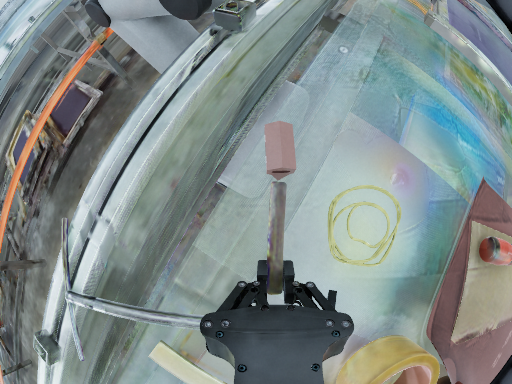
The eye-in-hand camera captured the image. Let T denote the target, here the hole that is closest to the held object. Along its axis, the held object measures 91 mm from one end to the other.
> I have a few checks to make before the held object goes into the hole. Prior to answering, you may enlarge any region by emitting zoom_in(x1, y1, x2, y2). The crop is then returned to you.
zoom_in(230, 120, 330, 220)
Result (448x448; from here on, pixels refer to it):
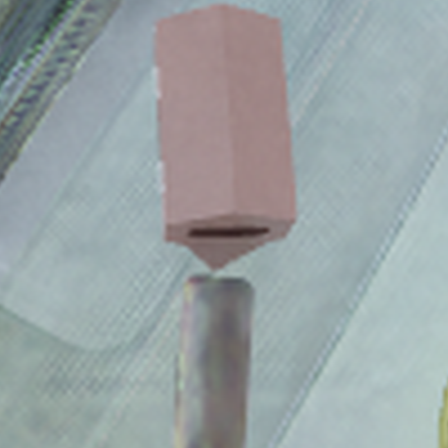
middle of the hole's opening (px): (228, 232)
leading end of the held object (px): (217, 277)
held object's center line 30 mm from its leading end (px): (212, 446)
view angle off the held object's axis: 80 deg
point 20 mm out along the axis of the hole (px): (234, 343)
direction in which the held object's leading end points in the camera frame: [0.04, -0.99, 0.13]
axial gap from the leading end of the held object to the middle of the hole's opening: 7.7 mm
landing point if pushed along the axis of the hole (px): (215, 235)

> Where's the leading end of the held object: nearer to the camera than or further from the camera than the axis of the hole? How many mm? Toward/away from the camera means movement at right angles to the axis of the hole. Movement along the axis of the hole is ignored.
Hard to tell from this view: probably between 2.0 mm nearer and 12.0 mm further. A closer look or another angle would help.

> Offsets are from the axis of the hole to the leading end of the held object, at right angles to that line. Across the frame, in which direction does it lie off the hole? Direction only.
left

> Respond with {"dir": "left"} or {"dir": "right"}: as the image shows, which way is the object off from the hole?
{"dir": "left"}

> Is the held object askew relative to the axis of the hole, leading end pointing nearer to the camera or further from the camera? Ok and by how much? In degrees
nearer, 1 deg

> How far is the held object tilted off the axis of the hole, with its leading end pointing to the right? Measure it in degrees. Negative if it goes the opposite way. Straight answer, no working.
4

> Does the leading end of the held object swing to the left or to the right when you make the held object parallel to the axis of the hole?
left
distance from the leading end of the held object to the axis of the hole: 3.1 mm
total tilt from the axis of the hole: 4 deg
